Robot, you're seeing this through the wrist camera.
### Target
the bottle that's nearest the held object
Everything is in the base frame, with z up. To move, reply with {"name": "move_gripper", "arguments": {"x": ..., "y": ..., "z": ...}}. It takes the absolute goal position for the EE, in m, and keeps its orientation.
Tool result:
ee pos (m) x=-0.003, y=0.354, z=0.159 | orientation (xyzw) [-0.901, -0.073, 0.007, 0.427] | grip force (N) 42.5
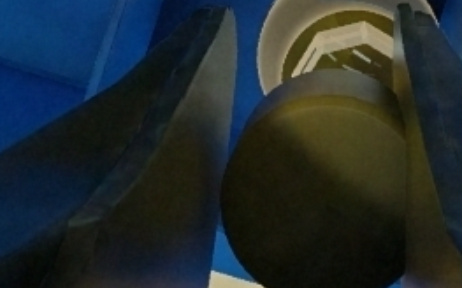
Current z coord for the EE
0.159 m
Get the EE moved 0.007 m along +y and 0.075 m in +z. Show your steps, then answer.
Now at x=-0.003, y=0.354, z=0.159
Move by x=0.000, y=0.007, z=0.075
x: -0.003 + 0.000 = -0.003
y: 0.354 + 0.007 = 0.361
z: 0.159 + 0.075 = 0.234
=> {"name": "move_gripper", "arguments": {"x": -0.003, "y": 0.361, "z": 0.234}}
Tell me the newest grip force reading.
42.5 N
